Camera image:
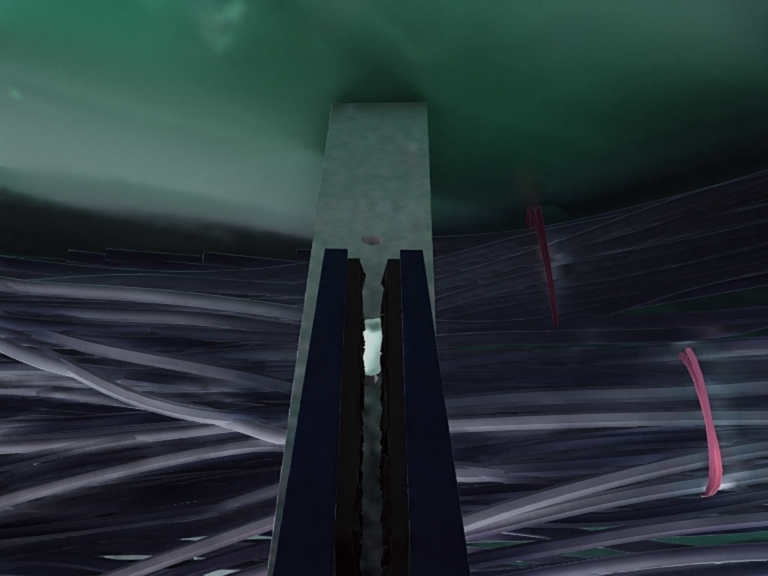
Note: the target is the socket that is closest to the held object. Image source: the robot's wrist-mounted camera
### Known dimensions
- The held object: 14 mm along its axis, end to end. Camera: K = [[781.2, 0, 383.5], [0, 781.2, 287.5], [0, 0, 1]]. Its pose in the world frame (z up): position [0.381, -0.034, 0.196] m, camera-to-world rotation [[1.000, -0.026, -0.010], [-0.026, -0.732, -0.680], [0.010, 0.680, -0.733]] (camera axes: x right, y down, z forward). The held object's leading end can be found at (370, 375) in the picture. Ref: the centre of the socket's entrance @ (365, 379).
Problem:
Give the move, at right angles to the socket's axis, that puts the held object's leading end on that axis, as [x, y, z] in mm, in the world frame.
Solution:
[-1.1, 0.0, -0.2]

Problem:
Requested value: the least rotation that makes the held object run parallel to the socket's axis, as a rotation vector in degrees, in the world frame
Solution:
[0, 0, 4]

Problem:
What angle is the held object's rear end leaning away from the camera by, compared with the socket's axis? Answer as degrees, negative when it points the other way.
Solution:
0
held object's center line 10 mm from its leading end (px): (372, 338)
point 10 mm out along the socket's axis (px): (362, 342)
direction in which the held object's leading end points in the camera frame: [-0.04, 0.73, 0.68]
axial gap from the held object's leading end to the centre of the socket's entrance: 1.4 mm
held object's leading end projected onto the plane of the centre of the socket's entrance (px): (371, 380)
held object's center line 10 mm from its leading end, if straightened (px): (368, 337)
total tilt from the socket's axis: 4°
